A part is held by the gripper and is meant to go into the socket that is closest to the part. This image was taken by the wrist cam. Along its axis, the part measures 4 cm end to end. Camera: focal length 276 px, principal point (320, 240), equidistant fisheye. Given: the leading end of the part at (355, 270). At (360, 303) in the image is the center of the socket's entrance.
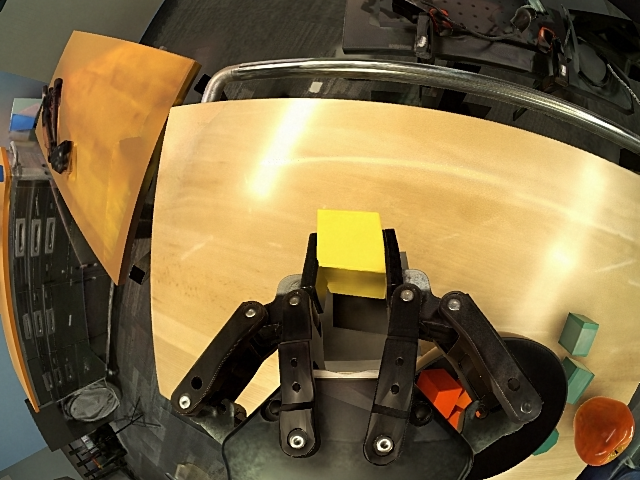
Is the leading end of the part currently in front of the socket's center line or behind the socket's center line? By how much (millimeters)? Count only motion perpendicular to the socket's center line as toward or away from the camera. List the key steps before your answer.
Leading end at (355, 270), socket at (360, 303)
Gap along the axis ≈ 5.7 mm
Pushed straight in, it lands at (355, 275)
Its miss has a component of 27.8 px away from the viewer
Scale that way ≈ 1.46 px/mm
Offset = 27.8 / 1.46 = 19.0 mm
Final answer: behind, 19.0 mm
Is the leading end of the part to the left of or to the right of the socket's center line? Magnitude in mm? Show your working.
Leading end at (355, 270), socket at (360, 303)
Gap along the axis ≈ 5.7 mm
Pushed straight in, it lands at (355, 275)
Its miss has a component of 6.6 px to the left
Scale that way ≈ 1.66 px/mm
Offset = 6.6 / 1.66 = 4.0 mm
Final answer: left, 4.0 mm
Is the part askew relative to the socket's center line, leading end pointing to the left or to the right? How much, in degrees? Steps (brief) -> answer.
Leading end at (355, 270)
30 mm back along its center line: (351, 247)
If it were straight, that would be at (356, 240)
The difference has a component of 4.8 px to the left
At about 1.95 px/mm, that's 4.8 / 1.95 = 2.5 mm
Its tail end leans asin(2.5 / 30) = 5° that way, so its leading end points to the right
Final answer: right, 5°
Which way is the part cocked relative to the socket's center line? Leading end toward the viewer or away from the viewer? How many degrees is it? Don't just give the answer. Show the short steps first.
Leading end at (355, 270)
30 mm back along its center line: (351, 247)
If it were straight, that would be at (356, 240)
The difference has a component of 6.7 px toward the viewer
At about 1.56 px/mm, that's 6.7 / 1.56 = 4.3 mm
Its tail end leans asin(4.3 / 30) = 8° that way, so its leading end points away from the viewer
Final answer: away, 8°
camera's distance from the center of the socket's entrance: 16.4 cm
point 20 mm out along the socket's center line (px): (362, 287)
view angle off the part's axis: 24°
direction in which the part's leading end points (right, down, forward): [0.19, 0.49, 0.85]
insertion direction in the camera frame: [0.09, 0.61, 0.78]
